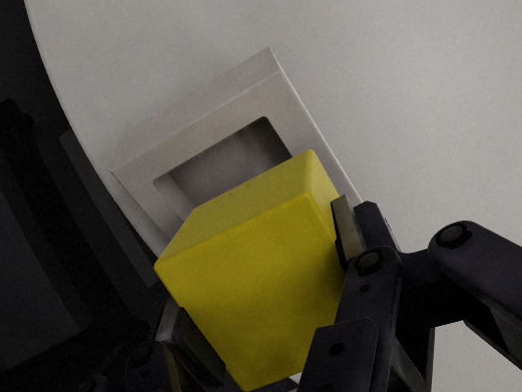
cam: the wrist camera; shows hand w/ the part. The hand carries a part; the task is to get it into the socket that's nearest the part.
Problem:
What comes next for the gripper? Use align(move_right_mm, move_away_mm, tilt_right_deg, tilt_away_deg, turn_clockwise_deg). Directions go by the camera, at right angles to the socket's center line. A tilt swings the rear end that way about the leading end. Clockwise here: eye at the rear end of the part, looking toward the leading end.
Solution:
align(-12.0, -6.9, 10, 18, -1)
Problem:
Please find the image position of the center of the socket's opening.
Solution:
[242, 197]
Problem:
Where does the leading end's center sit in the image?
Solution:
[285, 237]
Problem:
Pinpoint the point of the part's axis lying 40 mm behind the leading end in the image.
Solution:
[277, 289]
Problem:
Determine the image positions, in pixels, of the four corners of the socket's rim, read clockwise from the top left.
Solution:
[150, 181], [265, 114], [327, 209], [223, 266]
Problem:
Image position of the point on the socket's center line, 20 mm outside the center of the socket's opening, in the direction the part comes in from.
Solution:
[248, 228]
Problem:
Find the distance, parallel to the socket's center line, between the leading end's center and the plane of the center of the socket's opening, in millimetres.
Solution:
21 mm
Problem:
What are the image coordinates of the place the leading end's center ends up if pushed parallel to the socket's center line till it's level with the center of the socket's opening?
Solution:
[275, 204]
